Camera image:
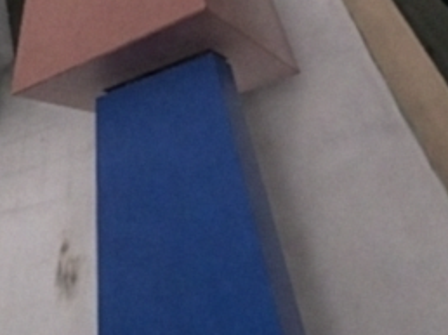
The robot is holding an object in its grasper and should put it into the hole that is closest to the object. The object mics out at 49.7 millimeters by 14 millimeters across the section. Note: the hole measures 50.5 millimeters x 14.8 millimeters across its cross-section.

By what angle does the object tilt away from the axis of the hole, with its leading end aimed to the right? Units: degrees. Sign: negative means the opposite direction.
-1
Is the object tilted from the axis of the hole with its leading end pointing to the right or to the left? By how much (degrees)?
1 degree left
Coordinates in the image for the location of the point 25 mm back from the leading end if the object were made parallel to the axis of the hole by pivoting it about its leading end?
[169, 163]
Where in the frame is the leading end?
[160, 81]
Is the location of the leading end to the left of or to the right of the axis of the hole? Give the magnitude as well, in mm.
1.0 mm left
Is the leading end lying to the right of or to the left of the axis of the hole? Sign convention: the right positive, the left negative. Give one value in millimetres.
-1.0
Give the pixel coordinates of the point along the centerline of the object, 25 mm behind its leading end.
[171, 163]
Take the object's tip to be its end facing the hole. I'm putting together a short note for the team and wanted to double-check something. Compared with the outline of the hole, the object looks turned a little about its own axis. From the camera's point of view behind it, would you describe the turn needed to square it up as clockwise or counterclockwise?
Counterclockwise
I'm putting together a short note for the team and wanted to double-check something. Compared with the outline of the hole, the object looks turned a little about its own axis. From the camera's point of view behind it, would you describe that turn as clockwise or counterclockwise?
Clockwise
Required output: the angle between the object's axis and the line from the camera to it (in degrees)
71
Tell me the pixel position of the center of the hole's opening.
[162, 75]
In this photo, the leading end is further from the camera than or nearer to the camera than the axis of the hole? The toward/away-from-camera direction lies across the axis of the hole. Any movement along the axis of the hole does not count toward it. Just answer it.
Nearer
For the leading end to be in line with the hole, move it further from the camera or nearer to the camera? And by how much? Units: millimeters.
6.7 mm further
